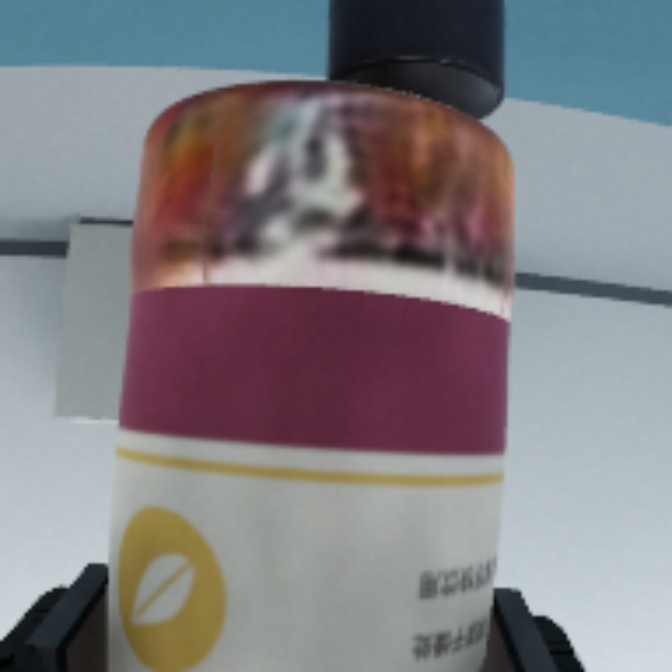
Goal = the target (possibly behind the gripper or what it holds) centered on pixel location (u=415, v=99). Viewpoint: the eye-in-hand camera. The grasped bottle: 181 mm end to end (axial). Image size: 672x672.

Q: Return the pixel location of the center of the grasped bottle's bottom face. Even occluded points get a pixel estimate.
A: (329, 135)

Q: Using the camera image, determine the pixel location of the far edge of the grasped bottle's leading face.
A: (334, 179)

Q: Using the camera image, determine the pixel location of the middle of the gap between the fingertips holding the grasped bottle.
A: (300, 628)

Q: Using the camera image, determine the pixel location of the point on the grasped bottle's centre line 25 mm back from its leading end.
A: (319, 276)

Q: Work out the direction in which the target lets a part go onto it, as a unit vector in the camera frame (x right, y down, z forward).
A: [0.06, -1.00, 0.02]

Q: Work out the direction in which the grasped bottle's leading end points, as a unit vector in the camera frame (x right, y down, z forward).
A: [0.07, -1.00, -0.05]

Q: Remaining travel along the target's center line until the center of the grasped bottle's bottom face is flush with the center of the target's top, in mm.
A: 5 mm

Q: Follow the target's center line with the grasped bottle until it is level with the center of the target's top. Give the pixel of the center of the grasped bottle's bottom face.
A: (331, 107)

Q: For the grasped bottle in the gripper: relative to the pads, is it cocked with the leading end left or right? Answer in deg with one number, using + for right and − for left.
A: +1

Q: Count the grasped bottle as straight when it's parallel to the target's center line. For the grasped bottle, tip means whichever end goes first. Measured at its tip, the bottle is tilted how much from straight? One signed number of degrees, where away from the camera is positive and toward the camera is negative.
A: -4°

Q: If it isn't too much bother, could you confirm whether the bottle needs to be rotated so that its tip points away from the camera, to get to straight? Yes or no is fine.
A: Yes

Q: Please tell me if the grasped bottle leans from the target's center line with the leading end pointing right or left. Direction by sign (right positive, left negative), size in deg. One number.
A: +1

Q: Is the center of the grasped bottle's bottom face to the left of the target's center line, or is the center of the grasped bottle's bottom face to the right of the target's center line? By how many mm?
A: 14 mm left

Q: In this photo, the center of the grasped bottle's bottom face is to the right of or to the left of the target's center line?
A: left

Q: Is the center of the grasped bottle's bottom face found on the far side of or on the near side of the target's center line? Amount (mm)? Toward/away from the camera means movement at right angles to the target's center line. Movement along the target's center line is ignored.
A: 5 mm to the far side

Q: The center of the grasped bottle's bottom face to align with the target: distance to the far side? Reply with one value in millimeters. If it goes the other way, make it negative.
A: -5
